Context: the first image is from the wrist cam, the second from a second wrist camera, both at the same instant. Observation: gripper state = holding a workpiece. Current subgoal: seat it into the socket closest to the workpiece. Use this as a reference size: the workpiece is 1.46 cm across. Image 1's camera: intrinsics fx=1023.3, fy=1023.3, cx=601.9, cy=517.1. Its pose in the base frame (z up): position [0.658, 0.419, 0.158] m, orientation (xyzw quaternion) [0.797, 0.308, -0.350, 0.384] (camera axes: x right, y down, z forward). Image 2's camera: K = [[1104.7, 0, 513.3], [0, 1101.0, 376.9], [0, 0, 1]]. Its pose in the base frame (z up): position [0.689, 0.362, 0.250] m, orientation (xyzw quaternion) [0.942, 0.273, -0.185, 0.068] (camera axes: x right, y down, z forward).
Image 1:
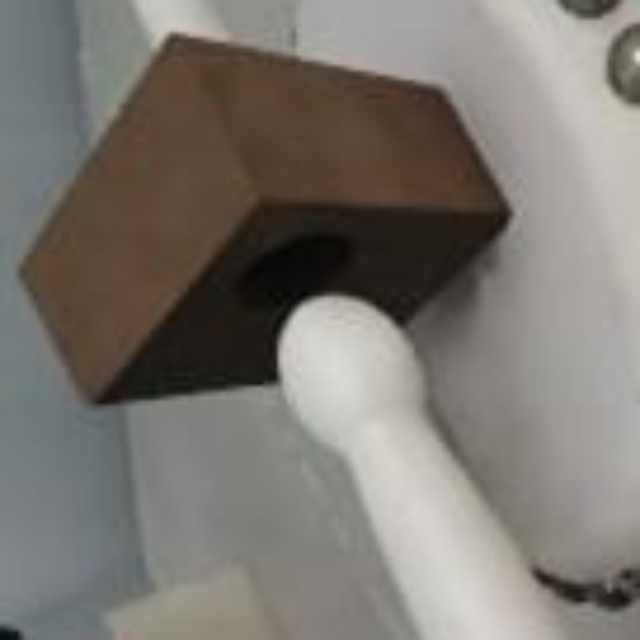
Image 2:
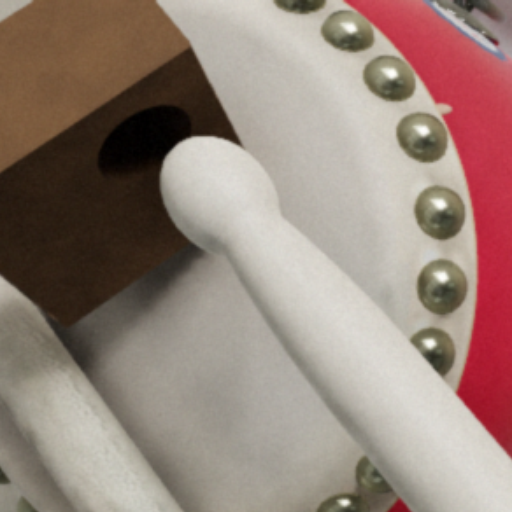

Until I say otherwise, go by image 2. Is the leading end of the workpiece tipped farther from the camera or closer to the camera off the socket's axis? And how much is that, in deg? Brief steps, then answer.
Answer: If it were straight, the workpiece would be seen about 57° from end-on
It's seen about 57° from end-on
Its tail end leans 57 - 57 = 0°
So: 0°
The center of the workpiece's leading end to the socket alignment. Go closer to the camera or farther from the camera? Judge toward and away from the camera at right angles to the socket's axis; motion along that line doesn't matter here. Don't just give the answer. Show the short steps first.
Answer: Image 2: leading end at [180, 150], socket at [145, 144]
Image 1: leading end at [311, 304], socket at [295, 272]
Let g be the gap along the axis, d the offset away from image 2's camera, and s the offset to the right in image 2
s ≈ 3.5 mm
In image 2 it looks 3.4 mm out along the axis: 0.83 g + 0.56 d - 0.01 s = 3.4
In image 1 it looks -0.1 mm across the axis (right is positive): 0.72 d + 0.7 s = -0.1
Solving: g = 6.5 mm, d = -3.5 mm
So: Farther
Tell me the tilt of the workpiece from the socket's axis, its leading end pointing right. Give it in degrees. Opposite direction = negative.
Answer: -1
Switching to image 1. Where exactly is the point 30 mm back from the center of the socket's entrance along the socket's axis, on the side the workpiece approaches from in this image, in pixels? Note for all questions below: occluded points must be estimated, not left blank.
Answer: [414, 493]
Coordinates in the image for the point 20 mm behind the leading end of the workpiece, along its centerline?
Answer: [396, 457]
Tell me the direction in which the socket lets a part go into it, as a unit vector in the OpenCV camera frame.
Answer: [-0.49, -0.87, 0.09]
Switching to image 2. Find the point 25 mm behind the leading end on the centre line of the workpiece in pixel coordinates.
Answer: [283, 272]
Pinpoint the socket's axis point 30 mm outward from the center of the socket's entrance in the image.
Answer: [261, 291]
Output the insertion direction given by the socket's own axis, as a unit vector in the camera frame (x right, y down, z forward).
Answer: [-0.62, -0.74, 0.24]
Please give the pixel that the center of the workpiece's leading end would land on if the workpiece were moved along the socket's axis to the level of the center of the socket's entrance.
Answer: [156, 119]
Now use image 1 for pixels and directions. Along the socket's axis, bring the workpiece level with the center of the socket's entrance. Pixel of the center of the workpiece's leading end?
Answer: [285, 255]
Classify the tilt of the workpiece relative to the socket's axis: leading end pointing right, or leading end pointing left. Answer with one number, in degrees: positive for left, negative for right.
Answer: 1
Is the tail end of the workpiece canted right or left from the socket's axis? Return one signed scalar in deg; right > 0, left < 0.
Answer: 1
